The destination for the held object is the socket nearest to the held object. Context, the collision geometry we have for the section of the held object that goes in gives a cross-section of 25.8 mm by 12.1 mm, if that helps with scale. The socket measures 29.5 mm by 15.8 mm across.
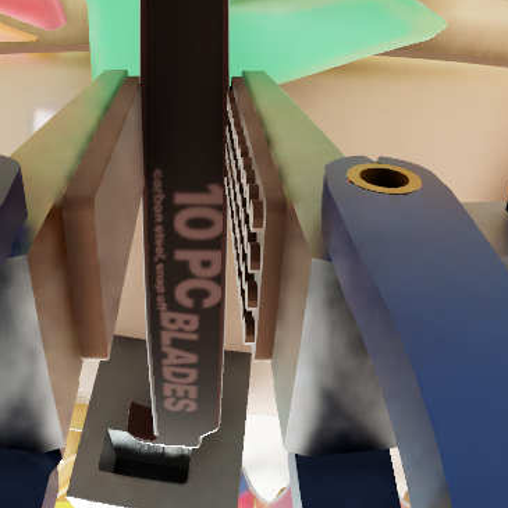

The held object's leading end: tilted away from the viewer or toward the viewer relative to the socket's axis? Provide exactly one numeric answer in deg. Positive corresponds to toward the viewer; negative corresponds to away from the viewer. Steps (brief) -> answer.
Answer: If it were straight, the held object would be seen about 20° from end-on
It's seen about 35° from end-on
Its back end leans 35 - 20 = 15° away from the viewer, so its leading end points toward the viewer
So: 15
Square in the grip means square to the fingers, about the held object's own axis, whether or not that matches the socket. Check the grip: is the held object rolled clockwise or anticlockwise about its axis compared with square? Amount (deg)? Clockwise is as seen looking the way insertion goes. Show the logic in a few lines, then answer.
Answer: Across its leading end, its midline runs from x=148, y=431 to x=200, y=433
Square in the fingers, that would run from x=148, y=431 to x=200, y=432
So it's rolled about 1° clockwise
So: clockwise, 1°
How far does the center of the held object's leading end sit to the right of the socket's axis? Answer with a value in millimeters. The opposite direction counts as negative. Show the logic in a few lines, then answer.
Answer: Leading end at x=174, y=432, socket at x=145, y=456
Gap along the axis ≈ 23.9 mm
Pushed straight in, it lands at x=174, y=456
Its miss has a component of 29.4 px to the right
Scale that way ≈ 3.03 px/mm
Offset = 29.4 / 3.03 = 9.7 mm
So: 9.7
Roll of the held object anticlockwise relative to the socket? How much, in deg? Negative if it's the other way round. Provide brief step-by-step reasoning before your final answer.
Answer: Across its leading end, its midline runs from x=148, y=431 to x=200, y=433
Matched to the socket, that would run from x=149, y=429 to x=200, y=435
So it's rolled about 6° anticlockwise
So: 6
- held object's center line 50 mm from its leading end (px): x=171, y=310
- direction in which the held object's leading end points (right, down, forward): [-0.02, 0.89, 0.46]
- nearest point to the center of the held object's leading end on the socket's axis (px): x=141, y=432
